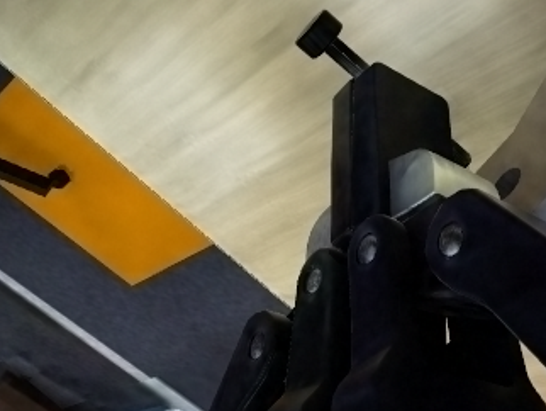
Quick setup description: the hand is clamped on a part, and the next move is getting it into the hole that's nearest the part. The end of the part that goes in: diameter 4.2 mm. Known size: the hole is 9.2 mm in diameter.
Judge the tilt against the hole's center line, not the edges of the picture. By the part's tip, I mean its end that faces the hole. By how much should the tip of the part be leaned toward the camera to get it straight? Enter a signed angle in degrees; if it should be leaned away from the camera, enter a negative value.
2°

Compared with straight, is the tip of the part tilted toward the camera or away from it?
The tip is tilted 2° away from the camera.

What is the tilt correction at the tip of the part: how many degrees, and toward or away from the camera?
2° toward the camera

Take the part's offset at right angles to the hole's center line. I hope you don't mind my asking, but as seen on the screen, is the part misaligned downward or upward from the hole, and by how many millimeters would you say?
Downward, 1.8 mm

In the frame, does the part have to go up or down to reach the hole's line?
It has to go up in the frame.

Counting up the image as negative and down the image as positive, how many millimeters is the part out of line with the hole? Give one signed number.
+1.8 mm

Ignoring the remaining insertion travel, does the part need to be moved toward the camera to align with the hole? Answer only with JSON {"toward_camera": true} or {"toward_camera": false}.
{"toward_camera": true}

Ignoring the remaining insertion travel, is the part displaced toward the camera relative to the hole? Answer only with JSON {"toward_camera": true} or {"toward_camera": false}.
{"toward_camera": false}

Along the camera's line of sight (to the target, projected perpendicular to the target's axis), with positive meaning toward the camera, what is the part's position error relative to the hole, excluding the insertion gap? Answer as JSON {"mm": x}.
{"mm": -4.9}

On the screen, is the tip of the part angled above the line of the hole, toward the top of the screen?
No
